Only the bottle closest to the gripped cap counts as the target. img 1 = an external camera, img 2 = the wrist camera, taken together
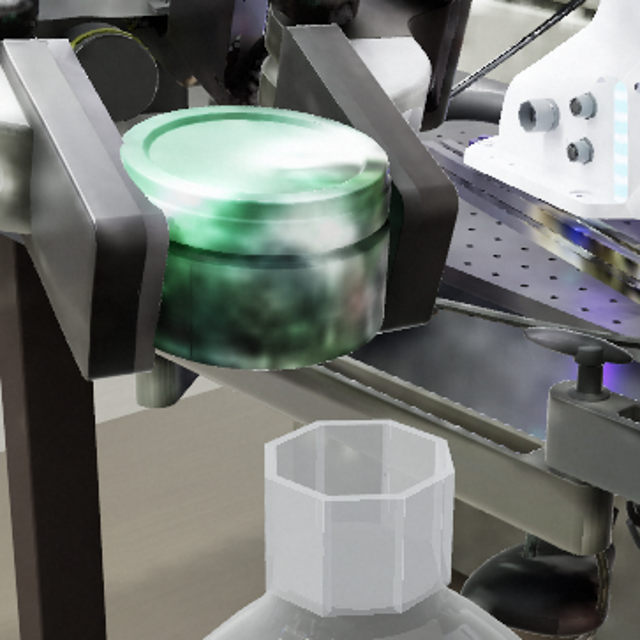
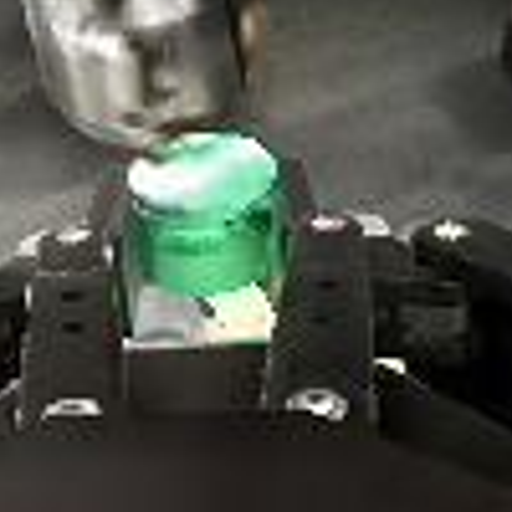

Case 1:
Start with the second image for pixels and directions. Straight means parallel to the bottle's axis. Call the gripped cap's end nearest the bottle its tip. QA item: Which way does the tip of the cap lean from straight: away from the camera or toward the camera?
The tip leans 7.4° toward the camera.
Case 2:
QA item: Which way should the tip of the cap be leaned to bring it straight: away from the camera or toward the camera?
The tip should be leaned 7.4° away from the camera.
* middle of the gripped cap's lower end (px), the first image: (252, 308)
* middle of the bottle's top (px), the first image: (358, 457)
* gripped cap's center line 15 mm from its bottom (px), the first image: (257, 190)
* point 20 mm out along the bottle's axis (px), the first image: (360, 311)
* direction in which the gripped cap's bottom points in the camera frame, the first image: [-0.14, 0.88, 0.45]
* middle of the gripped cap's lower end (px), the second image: (207, 250)
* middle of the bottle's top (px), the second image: (152, 324)
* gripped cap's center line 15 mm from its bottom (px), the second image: (202, 192)
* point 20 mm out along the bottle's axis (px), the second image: (142, 265)
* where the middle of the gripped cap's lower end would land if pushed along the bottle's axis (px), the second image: (213, 318)
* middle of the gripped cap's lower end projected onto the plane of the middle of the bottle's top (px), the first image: (255, 481)
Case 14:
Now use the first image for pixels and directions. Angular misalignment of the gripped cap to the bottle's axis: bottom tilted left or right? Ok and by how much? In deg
left, 2.9°
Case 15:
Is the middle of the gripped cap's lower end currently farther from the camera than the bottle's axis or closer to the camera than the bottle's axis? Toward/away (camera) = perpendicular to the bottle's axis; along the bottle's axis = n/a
closer
